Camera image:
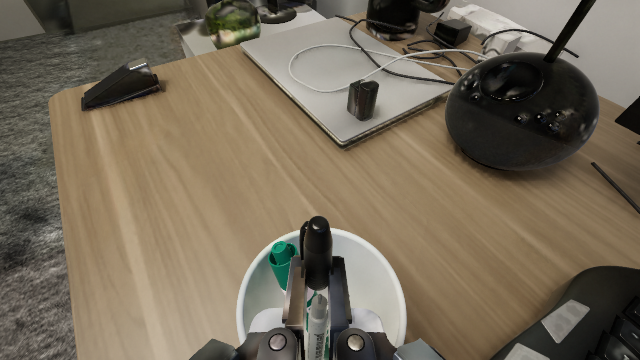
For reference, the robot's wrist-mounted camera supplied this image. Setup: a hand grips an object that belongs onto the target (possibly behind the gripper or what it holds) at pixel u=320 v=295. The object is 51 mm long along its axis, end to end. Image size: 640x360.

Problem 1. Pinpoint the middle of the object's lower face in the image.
(317, 277)
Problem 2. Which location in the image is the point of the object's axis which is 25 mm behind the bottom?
(317, 254)
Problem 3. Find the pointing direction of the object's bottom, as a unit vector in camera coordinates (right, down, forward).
[-0.01, 0.63, 0.77]
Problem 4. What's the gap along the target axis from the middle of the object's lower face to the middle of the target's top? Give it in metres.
0.026 m
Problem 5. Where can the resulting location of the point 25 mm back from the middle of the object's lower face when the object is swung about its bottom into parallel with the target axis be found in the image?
(318, 255)
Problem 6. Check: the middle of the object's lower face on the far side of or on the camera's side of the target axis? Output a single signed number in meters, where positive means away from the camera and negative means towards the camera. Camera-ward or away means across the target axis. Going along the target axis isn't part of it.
0.000
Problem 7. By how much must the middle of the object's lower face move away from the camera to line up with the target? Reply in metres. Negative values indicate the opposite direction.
0.000
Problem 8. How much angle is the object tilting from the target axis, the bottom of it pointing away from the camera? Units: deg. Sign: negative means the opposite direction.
0
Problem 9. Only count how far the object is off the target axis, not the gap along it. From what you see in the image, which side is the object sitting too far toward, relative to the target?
The left
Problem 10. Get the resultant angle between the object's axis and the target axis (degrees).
1
